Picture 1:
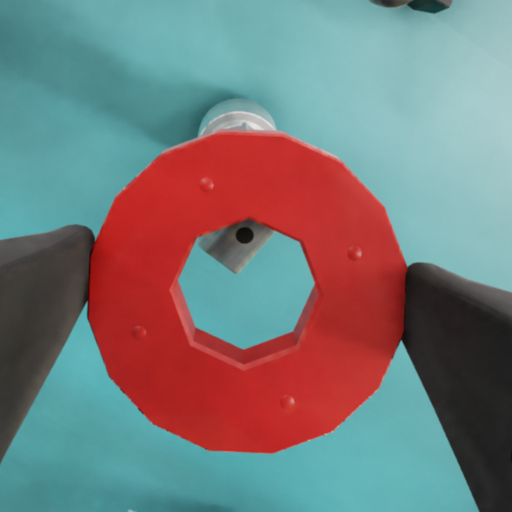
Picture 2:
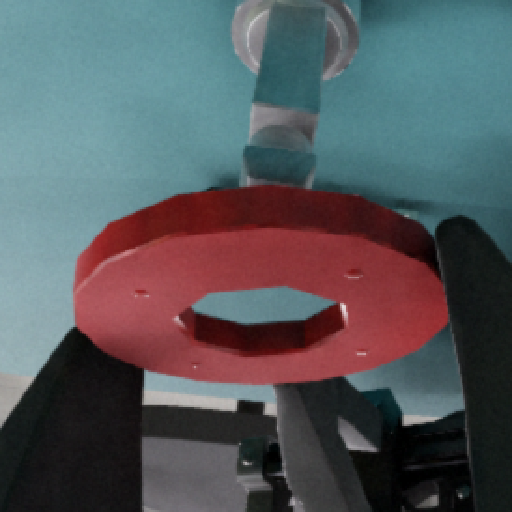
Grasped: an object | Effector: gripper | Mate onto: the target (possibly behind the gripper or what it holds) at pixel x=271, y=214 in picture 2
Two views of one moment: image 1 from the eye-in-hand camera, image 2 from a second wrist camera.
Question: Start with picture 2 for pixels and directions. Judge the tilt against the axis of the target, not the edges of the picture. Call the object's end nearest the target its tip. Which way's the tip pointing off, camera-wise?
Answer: Toward the camera.
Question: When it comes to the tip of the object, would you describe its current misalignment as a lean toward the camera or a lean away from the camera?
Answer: Toward
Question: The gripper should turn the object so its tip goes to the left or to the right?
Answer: So the tip goes to the right.
